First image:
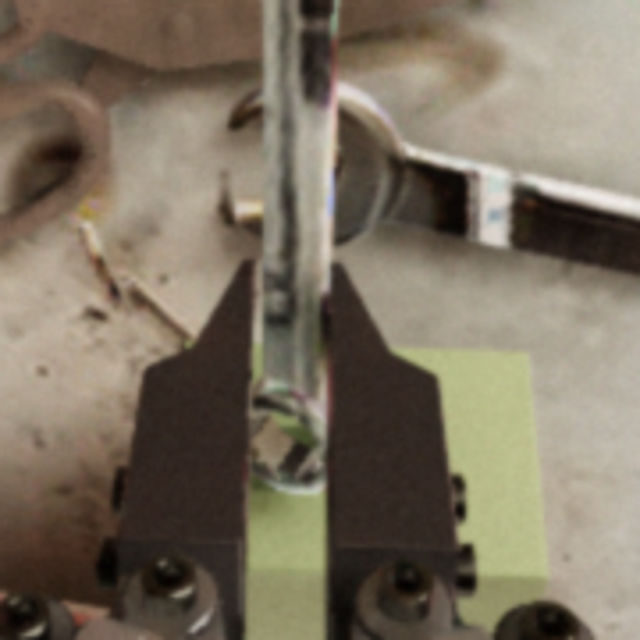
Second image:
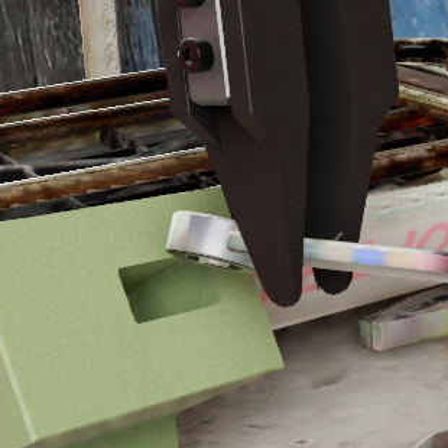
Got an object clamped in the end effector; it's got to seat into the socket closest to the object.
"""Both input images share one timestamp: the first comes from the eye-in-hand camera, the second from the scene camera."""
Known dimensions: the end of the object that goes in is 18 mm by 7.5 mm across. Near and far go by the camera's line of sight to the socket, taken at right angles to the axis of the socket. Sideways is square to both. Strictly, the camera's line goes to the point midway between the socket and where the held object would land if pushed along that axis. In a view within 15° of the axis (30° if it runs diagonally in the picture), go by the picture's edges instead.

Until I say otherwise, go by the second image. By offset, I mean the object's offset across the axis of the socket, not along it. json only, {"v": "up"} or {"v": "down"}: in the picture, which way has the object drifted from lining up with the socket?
{"v": "up"}
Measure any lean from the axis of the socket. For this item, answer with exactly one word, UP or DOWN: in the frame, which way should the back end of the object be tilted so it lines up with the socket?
UP
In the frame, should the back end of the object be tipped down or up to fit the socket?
up
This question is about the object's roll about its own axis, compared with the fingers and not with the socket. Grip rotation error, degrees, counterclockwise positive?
-24°
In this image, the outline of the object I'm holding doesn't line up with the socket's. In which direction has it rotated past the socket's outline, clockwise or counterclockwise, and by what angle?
Clockwise, 22°.
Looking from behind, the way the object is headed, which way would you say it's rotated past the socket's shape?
Clockwise.
